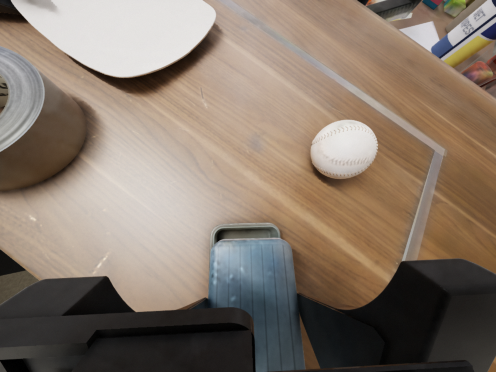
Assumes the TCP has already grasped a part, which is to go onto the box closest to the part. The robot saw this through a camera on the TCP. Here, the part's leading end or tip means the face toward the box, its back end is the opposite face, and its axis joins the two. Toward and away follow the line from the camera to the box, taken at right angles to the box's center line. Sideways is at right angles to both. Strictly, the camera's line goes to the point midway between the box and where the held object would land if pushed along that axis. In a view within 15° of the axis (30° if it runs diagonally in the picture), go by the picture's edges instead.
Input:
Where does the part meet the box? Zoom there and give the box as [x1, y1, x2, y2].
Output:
[110, 132, 350, 372]
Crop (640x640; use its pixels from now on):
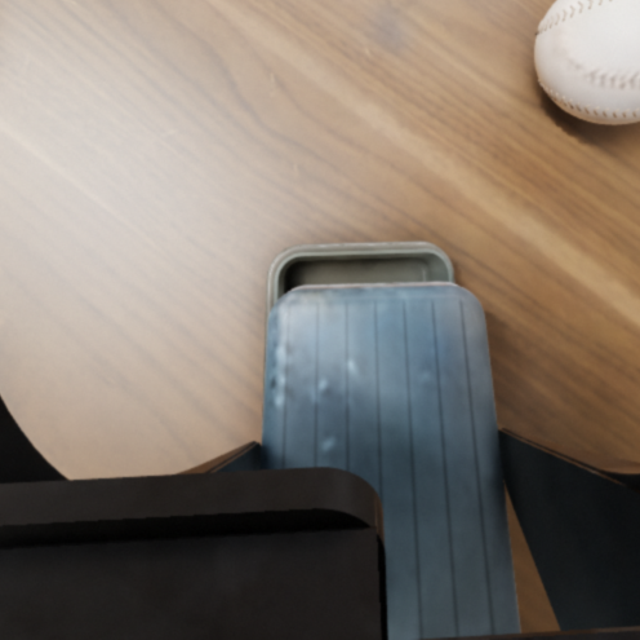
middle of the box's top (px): (370, 406)
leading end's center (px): (379, 466)
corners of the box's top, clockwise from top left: (273, 252), (450, 247), (476, 578), (265, 613)
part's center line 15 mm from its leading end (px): (381, 483)
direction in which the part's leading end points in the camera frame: [0.00, 0.35, 0.94]
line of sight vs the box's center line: 19.2°
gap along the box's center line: 12.0 mm
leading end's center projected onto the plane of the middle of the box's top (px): (373, 451)
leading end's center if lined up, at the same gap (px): (375, 418)
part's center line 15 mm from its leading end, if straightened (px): (389, 488)
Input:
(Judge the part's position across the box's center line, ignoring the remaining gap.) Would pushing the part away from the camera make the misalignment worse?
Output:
Yes
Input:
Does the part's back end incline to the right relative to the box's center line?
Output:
no
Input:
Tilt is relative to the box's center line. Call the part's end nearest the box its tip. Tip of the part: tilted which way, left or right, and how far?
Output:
5.8° to the right
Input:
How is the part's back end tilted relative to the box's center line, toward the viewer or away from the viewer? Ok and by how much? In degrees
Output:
toward, 9.3°
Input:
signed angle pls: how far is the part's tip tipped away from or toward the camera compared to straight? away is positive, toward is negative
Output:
+9.3°
